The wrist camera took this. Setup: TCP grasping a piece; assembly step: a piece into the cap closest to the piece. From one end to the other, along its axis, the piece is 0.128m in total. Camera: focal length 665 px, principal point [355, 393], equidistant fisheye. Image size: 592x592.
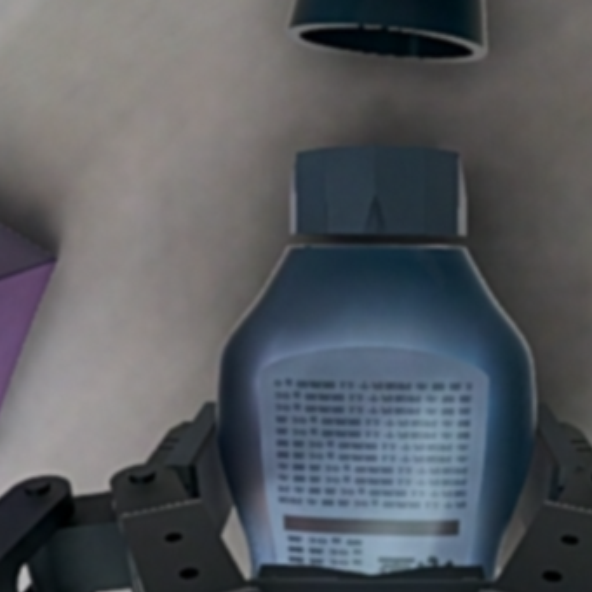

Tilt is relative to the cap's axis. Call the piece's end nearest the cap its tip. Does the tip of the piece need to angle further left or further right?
Further right

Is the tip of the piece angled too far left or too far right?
Too far left

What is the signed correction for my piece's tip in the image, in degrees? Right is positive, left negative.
5°

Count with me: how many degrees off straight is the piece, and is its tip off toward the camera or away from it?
8 degrees, away from the camera.

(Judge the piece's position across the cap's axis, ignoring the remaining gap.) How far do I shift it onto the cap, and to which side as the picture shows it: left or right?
1 mm to the left

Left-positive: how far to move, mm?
1 mm

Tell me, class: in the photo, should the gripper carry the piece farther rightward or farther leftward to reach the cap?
It should carry it farther leftward.
